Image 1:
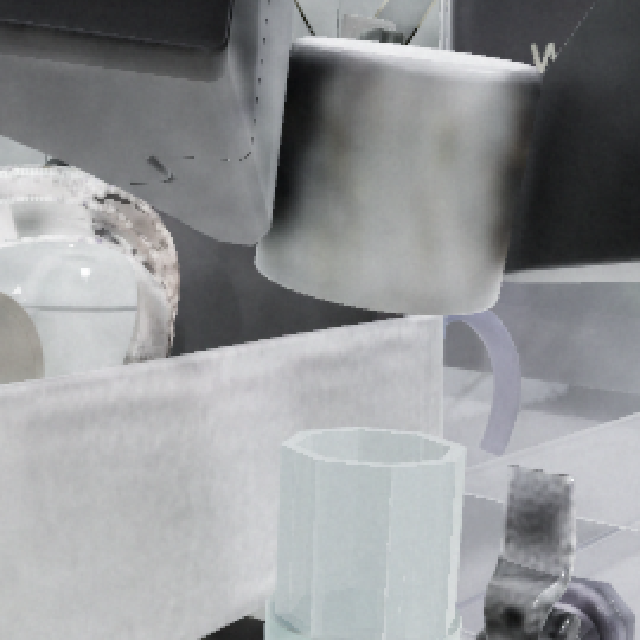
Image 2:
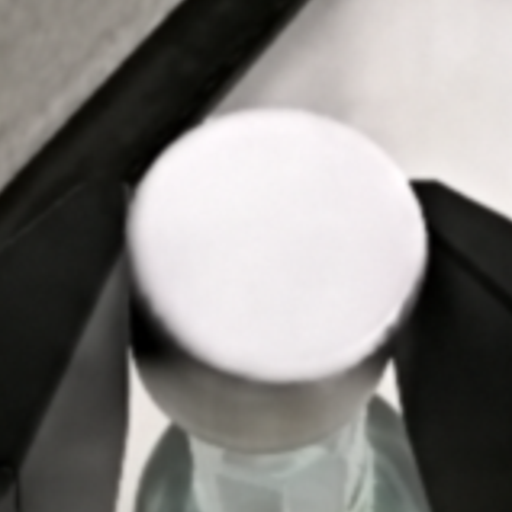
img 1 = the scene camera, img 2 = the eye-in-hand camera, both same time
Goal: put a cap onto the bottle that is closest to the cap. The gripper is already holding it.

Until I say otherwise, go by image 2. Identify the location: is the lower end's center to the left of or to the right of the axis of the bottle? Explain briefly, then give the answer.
Lower end at (260, 330), bottle at (275, 408)
Gap along the axis ≈ 16.1 mm
Pushed straight on, it lands at (267, 408)
Its miss has a component of 7.8 px to the left
Scale that way ≈ 10.13 px/mm
Offset = 7.8 / 10.13 = 0.8 mm
So: Left

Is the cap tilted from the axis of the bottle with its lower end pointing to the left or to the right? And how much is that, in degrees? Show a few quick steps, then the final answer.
Lower end at (260, 330)
20 mm back along its center line: (277, 240)
If it were straight, that would be at (247, 202)
The difference has a component of 25.6 px to the right
At about 13.45 px/mm, that's 25.6 / 13.45 = 1.9 mm
Its top leans asin(1.9 / 20) = 5° that way, so its lower end points to the left
So: 5° left

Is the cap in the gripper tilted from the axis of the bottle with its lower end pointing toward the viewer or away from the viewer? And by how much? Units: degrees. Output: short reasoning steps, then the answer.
If it were straight, the cap would be seen about 29° from end-on
It's seen about 20° from end-on
Its top leans 29 - 20 = 9° toward the viewer, so its lower end points away from the viewer
So: 9° away
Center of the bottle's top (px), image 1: (373, 445)
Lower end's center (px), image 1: (374, 280)
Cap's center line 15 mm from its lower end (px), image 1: (403, 121)
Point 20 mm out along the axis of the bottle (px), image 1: (384, 239)
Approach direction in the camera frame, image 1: [-0.02, 0.98, 0.18]
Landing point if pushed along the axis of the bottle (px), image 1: (365, 445)
